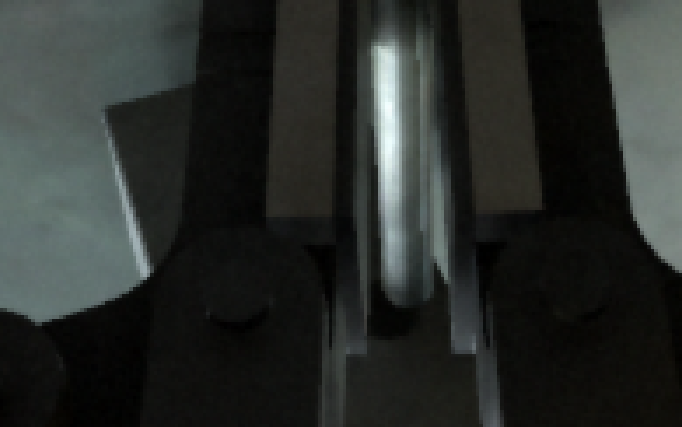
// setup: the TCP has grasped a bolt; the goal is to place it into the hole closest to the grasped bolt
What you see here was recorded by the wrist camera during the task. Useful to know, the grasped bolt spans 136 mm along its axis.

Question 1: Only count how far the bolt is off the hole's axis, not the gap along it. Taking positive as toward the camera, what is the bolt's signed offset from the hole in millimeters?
-2 mm
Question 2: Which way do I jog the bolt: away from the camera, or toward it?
toward
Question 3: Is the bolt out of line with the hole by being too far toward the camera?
No
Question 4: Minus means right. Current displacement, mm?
-3 mm
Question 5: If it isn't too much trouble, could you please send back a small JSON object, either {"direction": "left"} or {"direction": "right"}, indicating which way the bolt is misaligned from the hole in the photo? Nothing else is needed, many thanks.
{"direction": "right"}
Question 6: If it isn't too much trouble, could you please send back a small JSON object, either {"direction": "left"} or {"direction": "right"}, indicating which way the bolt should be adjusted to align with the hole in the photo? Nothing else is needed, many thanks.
{"direction": "left"}
